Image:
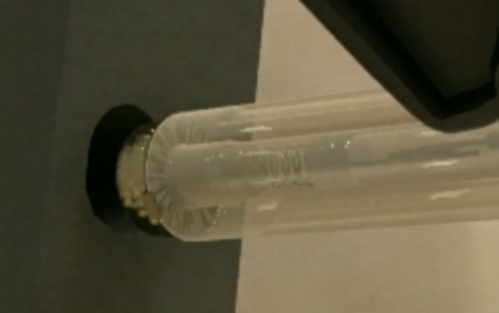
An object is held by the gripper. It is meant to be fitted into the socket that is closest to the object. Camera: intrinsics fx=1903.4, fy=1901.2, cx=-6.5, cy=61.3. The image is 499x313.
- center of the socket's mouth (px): [127, 171]
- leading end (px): [144, 181]
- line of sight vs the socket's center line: 52°
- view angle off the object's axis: 52°
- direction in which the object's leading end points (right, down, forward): [-0.73, 0.12, 0.68]
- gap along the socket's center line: 0.0056 m
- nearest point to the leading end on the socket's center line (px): [166, 169]
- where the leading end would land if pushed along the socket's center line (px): [105, 183]
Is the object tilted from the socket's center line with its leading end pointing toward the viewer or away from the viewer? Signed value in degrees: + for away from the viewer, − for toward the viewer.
1
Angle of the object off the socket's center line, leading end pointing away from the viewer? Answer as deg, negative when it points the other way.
1
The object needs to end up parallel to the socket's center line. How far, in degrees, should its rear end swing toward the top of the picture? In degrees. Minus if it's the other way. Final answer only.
-2
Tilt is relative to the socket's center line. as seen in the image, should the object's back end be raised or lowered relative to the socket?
it should be lowered.
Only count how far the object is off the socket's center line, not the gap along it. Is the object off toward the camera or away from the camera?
toward the camera
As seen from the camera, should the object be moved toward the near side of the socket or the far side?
far
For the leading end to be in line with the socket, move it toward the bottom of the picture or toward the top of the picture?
up
